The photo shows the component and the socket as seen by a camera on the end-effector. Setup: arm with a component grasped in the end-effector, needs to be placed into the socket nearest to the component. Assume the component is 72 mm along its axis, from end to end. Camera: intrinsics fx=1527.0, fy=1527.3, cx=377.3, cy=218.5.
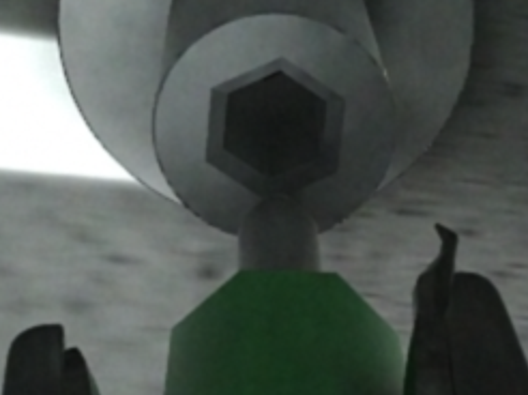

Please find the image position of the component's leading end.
[277, 208]
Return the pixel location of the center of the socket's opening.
[275, 131]
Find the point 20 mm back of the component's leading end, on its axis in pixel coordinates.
[280, 300]
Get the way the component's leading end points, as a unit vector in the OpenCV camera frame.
[-0.08, -0.37, 0.93]
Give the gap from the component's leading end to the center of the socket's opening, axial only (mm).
1
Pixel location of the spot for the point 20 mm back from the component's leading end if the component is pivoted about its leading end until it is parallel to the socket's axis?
[283, 301]
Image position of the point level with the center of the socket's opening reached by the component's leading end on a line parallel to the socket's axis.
[276, 204]
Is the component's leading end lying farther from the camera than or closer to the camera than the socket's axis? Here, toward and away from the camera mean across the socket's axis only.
Farther
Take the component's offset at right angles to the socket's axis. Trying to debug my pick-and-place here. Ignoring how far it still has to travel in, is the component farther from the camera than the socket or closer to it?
Farther
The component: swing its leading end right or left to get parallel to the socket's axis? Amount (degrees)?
1 degree left
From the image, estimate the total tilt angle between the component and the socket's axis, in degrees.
1
